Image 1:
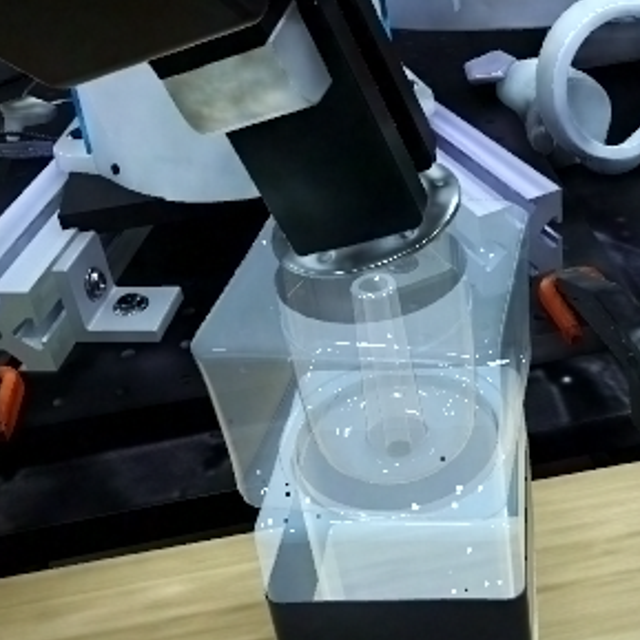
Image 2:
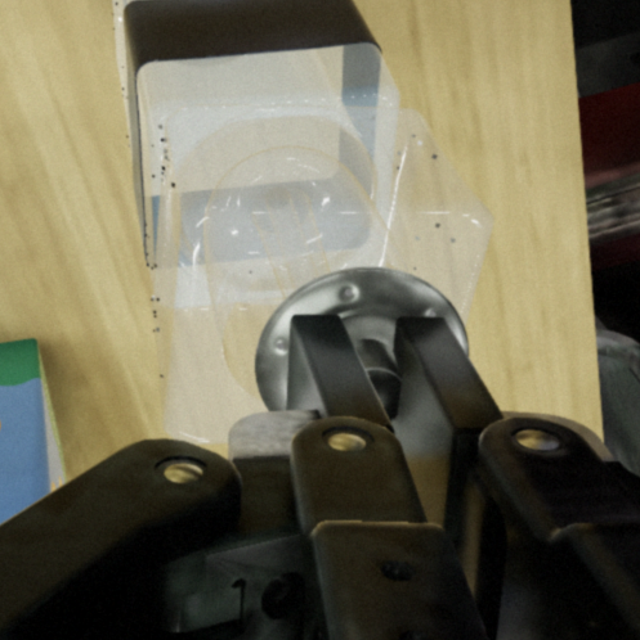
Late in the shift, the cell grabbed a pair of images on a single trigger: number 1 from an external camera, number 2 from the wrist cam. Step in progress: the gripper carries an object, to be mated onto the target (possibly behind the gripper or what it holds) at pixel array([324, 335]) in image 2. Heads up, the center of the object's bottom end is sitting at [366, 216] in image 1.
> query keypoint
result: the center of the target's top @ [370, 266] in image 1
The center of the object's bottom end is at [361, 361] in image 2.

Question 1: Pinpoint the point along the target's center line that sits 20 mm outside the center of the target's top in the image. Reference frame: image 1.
[353, 154]
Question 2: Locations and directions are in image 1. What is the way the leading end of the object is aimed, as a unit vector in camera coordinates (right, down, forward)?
[0.25, 0.77, 0.59]
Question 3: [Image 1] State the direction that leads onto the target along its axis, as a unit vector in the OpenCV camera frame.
[0.09, 0.84, 0.54]
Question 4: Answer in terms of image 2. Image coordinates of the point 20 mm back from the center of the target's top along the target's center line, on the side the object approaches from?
[354, 426]
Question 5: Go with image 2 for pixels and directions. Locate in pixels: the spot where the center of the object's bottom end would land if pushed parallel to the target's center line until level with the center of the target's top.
[350, 331]
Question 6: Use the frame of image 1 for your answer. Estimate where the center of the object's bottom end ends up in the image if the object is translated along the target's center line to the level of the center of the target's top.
[372, 252]
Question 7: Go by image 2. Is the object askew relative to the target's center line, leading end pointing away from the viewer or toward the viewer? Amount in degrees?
10.4 degrees away
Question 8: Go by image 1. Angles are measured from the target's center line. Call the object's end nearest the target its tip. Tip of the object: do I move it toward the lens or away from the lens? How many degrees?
Toward the lens, 3.1°
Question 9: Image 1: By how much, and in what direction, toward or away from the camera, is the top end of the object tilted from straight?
3.1° toward the camera
